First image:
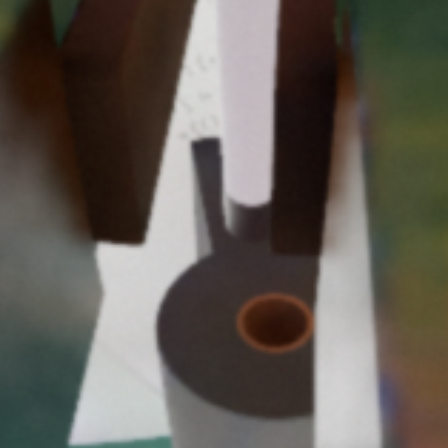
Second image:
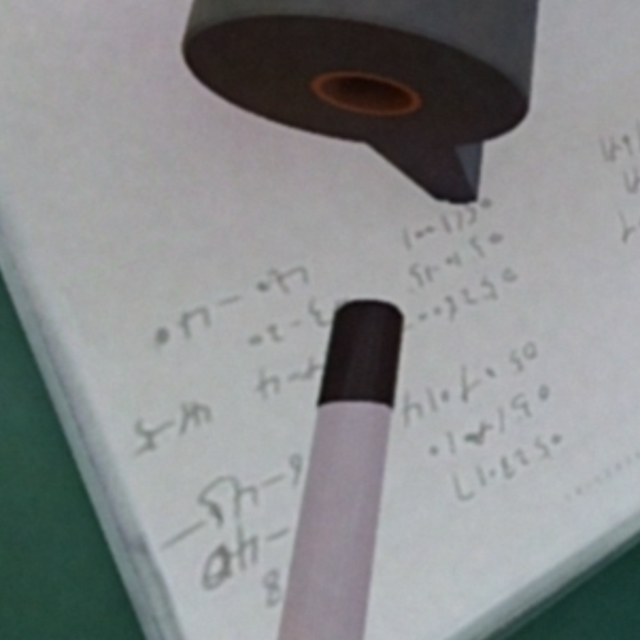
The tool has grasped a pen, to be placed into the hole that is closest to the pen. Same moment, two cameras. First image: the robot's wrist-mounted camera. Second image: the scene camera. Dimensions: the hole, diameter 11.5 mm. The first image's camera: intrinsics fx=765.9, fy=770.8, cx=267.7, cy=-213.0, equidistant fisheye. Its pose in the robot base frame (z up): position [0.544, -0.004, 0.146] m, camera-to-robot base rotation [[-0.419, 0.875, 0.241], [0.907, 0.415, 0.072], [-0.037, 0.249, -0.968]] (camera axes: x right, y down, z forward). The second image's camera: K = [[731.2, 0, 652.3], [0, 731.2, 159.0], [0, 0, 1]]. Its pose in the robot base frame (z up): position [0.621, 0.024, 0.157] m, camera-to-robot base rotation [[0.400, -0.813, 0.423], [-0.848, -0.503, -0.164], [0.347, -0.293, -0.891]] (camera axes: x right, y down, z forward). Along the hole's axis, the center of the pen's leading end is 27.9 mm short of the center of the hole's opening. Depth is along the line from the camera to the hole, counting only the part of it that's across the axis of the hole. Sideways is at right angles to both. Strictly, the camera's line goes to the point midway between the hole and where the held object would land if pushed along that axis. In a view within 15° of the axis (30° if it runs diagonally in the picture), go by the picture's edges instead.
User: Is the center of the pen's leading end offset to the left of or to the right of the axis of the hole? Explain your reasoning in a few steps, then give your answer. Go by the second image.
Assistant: Leading end at (370, 308), hole at (367, 94)
Gap along the axis ≈ 27.9 mm
Pushed straight in, it lands at (401, 98)
Its miss has a component of 34.4 px to the right
Scale that way ≈ 7.97 px/mm
Offset = 34.4 / 7.97 = 4.3 mm
=> right

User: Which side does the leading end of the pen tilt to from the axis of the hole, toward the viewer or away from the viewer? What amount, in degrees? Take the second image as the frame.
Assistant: away, 13°
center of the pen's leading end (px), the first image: (252, 223)
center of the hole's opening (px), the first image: (275, 322)
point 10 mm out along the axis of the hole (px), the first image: (276, 290)
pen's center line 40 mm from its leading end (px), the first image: (250, 56)
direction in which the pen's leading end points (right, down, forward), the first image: [-0.01, 0.89, 0.46]
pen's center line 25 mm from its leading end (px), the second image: (336, 537)
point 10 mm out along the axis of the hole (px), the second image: (355, 166)
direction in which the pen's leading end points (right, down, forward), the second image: [-0.05, -0.86, 0.51]
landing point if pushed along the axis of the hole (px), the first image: (251, 323)

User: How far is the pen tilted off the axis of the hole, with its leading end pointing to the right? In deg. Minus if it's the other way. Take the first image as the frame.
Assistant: 0

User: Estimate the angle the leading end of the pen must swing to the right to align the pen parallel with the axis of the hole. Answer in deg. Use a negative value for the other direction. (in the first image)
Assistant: 0
